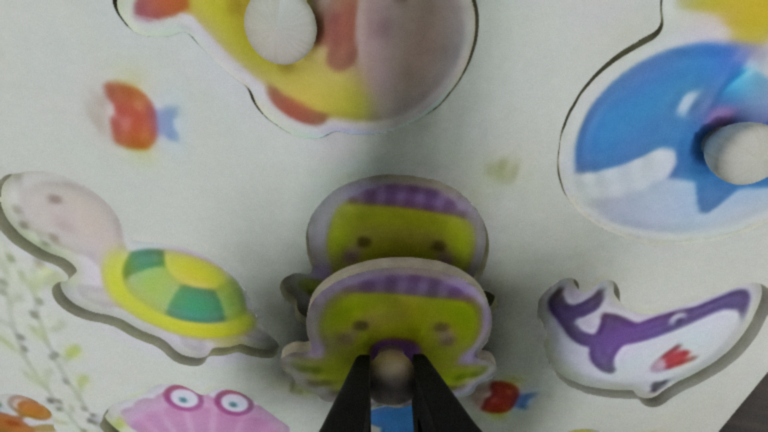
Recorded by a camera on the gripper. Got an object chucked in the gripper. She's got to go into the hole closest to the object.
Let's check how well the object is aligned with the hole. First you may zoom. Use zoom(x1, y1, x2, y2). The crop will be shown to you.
zoom(110, 40, 500, 430)
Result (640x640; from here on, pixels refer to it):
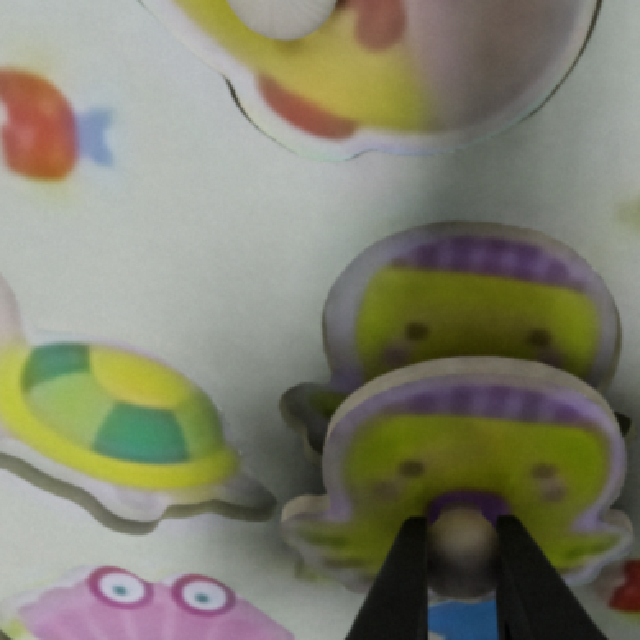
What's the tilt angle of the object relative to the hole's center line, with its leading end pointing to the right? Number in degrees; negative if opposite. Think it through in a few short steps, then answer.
Leading end at (464, 496)
10 mm back along its center line: (468, 550)
If it were straight, that would be at (466, 545)
The difference has a component of 1.5 px to the right
At about 6.55 px/mm, that's 1.5 / 6.55 = 0.2 mm
Its rear end leans asin(0.2 / 10) = 1° that way, so its leading end points to the left
So: -1
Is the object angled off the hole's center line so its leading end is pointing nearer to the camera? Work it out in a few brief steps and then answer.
If it were straight, the object would be seen about 45° from end-on
It's seen about 52° from end-on
Its rear end leans 52 - 45 = 7° further from the camera, so its leading end points nearer to the camera
So: Yes
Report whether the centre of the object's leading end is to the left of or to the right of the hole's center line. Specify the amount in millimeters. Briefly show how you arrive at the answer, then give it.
Leading end at (464, 496), hole at (464, 393)
Gap along the axis ≈ 9.4 mm
Pushed straight in, it lands at (463, 457)
Its miss has a component of 2.6 px to the left
Scale that way ≈ 5.79 px/mm
Offset = 2.6 / 5.79 = 0.4 mm
So: Left, 0.4 mm
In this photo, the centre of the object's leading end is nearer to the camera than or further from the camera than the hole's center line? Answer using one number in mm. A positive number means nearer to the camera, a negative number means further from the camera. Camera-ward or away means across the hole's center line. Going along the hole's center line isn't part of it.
-14.0
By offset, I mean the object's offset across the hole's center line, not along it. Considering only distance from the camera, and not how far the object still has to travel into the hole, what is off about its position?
It is too far from the camera
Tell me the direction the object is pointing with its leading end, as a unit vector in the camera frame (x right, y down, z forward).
[-0.03, -0.57, 0.82]
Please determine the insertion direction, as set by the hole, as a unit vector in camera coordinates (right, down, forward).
[0.00, -0.47, 0.88]
